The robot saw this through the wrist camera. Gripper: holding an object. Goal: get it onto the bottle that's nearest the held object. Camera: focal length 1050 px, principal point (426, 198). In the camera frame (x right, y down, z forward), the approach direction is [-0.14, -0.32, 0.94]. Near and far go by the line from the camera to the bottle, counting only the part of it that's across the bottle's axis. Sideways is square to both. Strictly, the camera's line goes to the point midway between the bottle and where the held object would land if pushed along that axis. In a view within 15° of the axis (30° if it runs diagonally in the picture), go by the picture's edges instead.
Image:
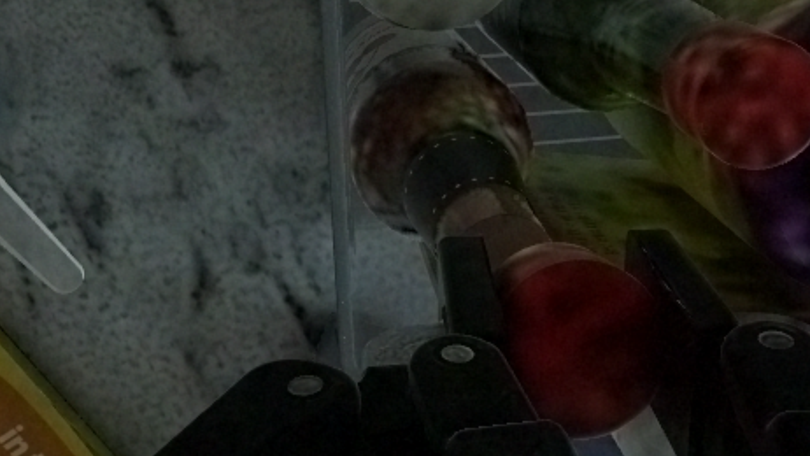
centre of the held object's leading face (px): (554, 322)
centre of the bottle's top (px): (502, 266)
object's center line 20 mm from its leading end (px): (580, 345)
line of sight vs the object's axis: 14 degrees
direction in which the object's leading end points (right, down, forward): [-0.06, -0.04, 1.00]
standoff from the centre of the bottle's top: 34.4 mm
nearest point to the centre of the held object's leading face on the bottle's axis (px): (546, 347)

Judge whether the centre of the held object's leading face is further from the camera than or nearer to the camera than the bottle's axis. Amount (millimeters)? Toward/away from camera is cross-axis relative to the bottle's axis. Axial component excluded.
nearer, 3.3 mm

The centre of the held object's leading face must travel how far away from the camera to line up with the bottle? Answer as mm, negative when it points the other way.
3.3

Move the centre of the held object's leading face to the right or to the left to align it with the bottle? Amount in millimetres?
left, 3.1 mm

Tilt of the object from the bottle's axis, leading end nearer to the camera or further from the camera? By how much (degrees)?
further, 16 degrees
